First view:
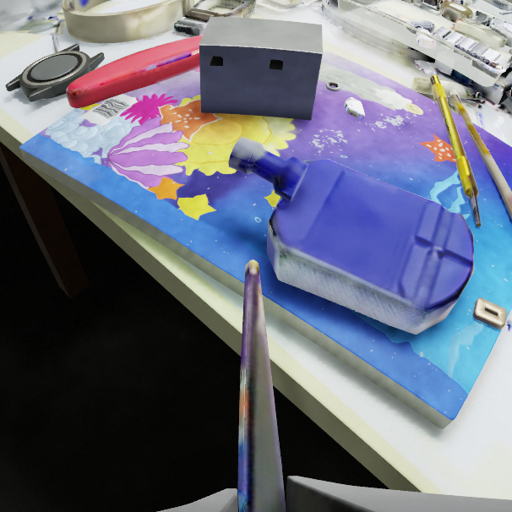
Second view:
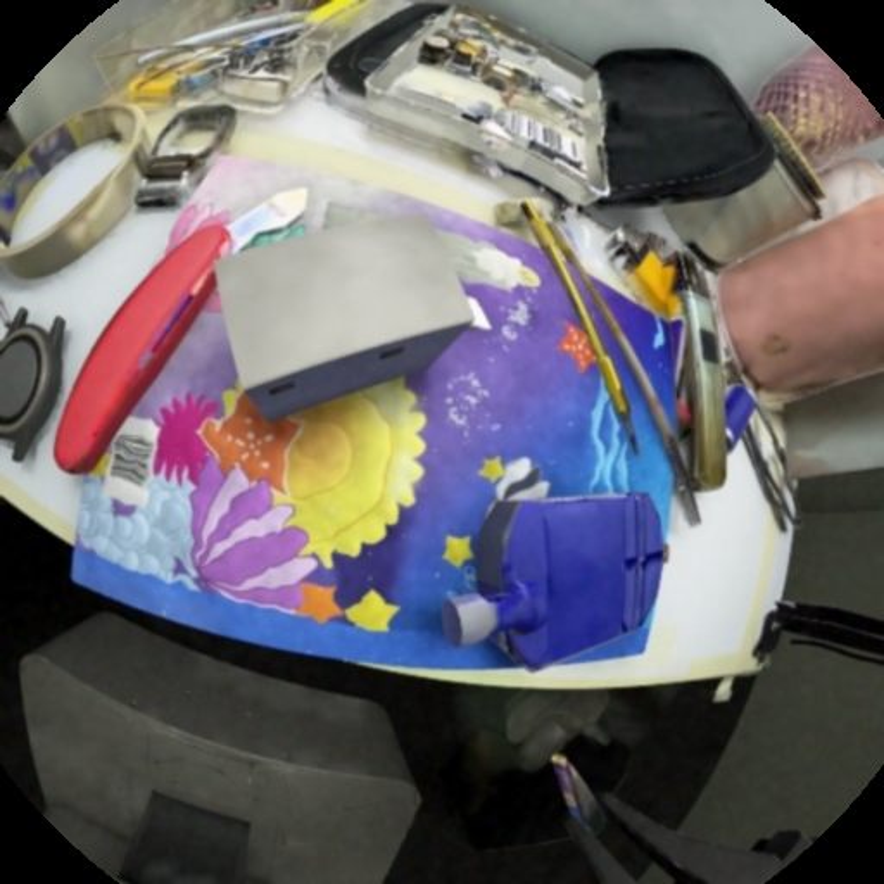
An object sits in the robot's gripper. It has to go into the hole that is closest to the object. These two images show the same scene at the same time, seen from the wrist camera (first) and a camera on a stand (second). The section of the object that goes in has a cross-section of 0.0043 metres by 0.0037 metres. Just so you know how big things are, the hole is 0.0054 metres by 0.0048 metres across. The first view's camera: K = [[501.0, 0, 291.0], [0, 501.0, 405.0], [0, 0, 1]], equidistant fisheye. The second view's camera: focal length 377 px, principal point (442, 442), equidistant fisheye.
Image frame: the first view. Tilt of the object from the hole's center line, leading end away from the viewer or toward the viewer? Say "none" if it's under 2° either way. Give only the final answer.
Toward

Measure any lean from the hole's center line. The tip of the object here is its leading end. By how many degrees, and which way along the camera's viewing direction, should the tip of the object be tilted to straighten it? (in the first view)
13° away from the camera

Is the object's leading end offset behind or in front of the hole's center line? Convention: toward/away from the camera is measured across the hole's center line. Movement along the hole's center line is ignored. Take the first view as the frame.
In front

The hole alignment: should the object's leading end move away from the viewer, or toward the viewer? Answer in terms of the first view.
Away

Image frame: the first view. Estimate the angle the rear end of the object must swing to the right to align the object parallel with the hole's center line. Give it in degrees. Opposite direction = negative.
-7

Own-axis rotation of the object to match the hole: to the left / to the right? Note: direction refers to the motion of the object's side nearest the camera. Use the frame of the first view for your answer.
Left

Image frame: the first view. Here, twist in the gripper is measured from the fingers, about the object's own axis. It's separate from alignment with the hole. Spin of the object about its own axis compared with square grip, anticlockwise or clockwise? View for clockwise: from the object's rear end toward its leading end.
Clockwise
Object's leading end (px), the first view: (252, 261)
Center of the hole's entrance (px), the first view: (276, 64)
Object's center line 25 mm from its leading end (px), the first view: (257, 358)
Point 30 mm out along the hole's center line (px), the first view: (271, 103)
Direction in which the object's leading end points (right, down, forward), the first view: [-0.06, -0.99, 0.13]
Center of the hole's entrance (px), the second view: (391, 353)
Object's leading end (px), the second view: (558, 757)
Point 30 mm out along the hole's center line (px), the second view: (442, 485)
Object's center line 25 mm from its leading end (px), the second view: (571, 781)
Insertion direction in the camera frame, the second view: [-0.36, -0.93, -0.01]
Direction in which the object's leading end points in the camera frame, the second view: [-0.38, -0.88, -0.27]
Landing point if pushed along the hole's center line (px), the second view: (396, 342)
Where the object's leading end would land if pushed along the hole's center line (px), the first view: (276, 50)

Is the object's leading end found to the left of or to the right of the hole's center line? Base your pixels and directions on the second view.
Right

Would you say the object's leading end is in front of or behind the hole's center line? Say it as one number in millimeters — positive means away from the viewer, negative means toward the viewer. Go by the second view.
-6.7

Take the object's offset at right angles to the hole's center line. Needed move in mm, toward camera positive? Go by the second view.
-6.7 mm
